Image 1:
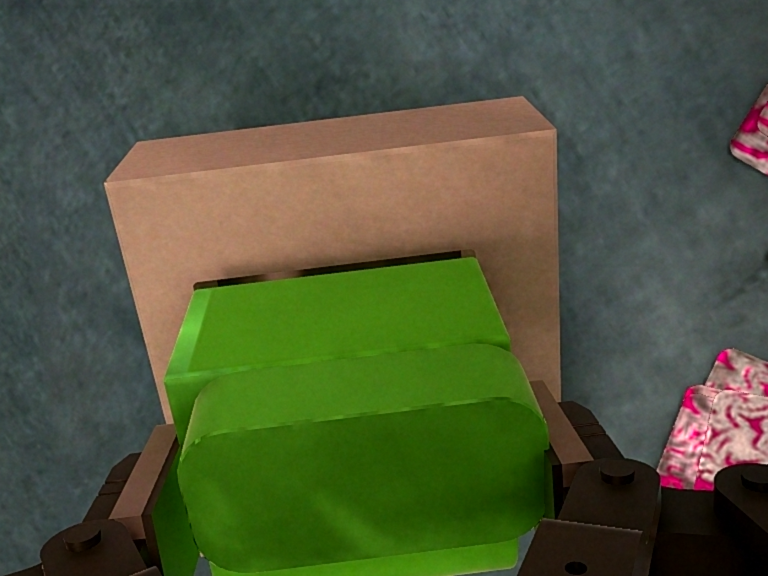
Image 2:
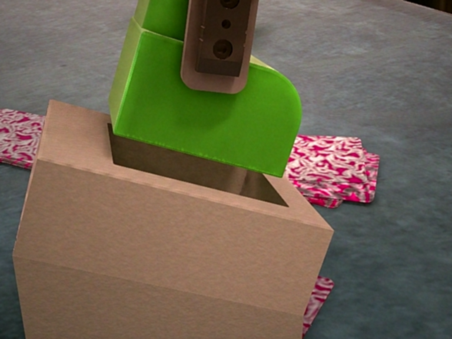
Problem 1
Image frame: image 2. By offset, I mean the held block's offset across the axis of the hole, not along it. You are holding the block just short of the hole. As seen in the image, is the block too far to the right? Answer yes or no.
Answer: No
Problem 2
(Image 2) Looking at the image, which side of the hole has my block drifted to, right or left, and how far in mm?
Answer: Left, 4.0 mm
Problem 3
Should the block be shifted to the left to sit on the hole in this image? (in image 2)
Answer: No
